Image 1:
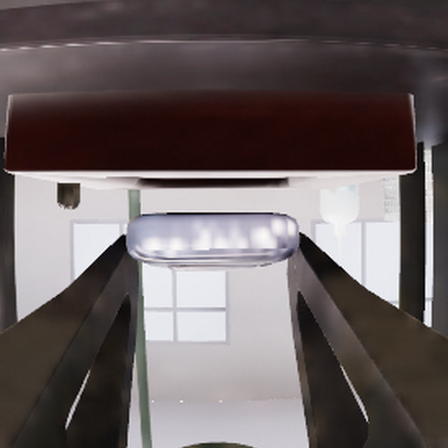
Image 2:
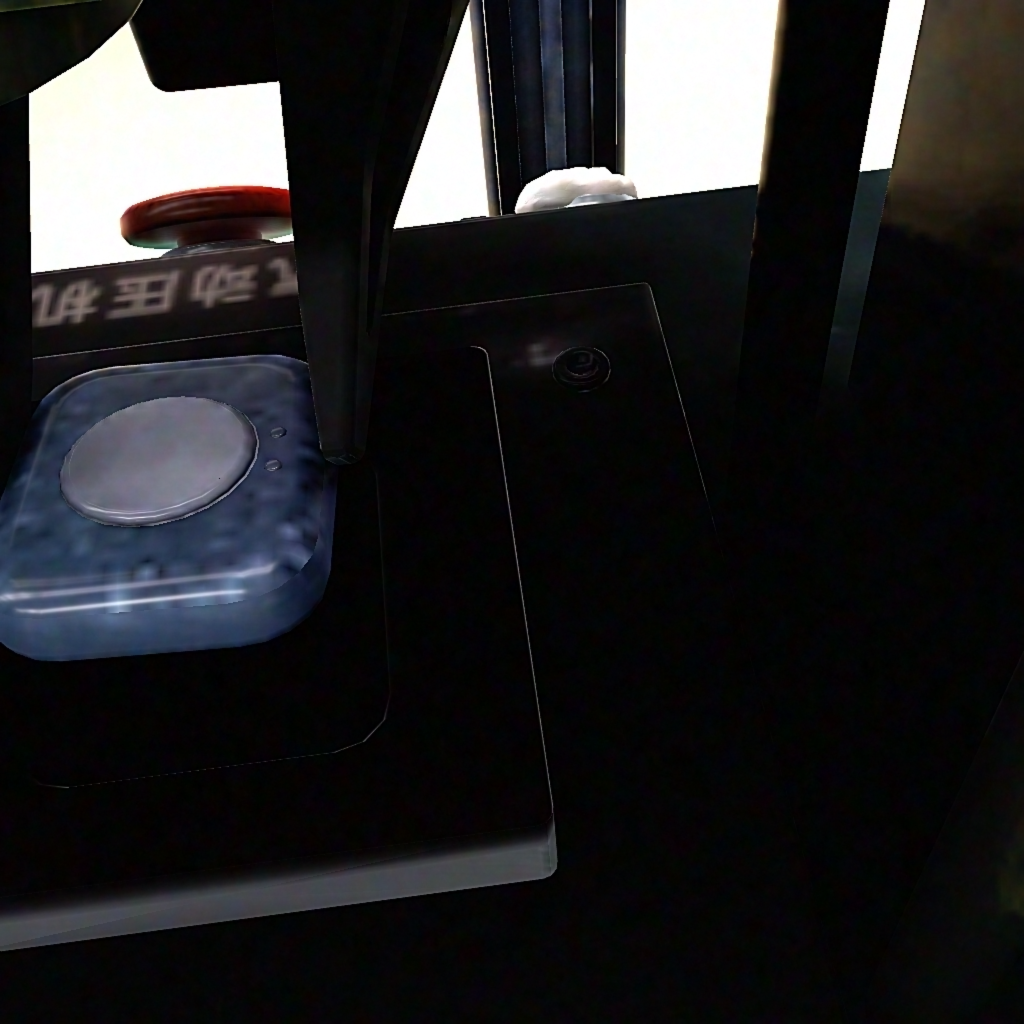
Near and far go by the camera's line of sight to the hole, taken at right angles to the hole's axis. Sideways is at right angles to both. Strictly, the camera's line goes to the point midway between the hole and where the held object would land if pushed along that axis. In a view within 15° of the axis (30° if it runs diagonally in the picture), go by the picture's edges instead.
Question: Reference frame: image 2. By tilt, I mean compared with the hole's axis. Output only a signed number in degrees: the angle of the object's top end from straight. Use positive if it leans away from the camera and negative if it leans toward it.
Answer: 8
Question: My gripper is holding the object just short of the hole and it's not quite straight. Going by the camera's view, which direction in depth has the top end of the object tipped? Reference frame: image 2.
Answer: Away from the camera
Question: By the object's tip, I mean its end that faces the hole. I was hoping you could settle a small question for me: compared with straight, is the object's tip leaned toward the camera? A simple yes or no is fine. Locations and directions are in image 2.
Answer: Yes
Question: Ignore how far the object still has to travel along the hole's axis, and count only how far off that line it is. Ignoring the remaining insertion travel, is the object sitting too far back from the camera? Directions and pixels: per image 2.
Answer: Yes.
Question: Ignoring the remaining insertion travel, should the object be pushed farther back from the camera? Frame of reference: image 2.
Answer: No.
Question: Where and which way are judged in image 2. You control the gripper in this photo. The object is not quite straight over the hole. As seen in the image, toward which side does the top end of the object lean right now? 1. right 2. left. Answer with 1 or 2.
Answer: 1
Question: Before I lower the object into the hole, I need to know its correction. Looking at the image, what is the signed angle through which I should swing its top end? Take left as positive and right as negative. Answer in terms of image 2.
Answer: 4°
